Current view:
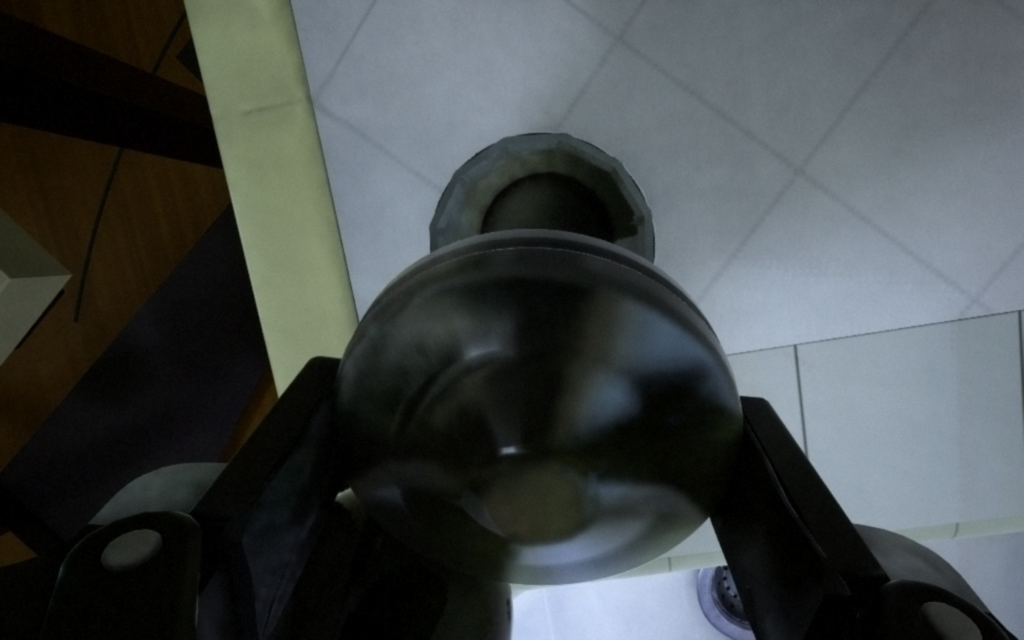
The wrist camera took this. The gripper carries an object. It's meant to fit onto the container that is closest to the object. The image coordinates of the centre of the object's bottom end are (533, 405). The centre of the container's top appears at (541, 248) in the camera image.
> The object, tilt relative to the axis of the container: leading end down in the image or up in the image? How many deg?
Up, 19.7°
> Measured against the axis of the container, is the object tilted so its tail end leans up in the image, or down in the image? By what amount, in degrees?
Down, 19.7°
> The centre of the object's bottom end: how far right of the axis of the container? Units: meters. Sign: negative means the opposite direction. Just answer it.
0.000
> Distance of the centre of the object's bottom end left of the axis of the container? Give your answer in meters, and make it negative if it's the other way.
0.000
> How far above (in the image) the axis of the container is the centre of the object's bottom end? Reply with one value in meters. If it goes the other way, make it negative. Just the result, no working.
-0.028
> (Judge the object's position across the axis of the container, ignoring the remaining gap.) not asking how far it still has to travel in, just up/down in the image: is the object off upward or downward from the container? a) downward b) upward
a
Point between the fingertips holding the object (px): (532, 400)
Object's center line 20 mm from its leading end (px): (531, 486)
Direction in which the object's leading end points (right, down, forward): [0.05, -0.47, 0.88]
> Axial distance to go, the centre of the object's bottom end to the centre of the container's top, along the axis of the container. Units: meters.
Unclear from nearly end-on: roughly 0.039 to 0.055 m. A look from the side would settle it.
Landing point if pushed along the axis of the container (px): (538, 349)
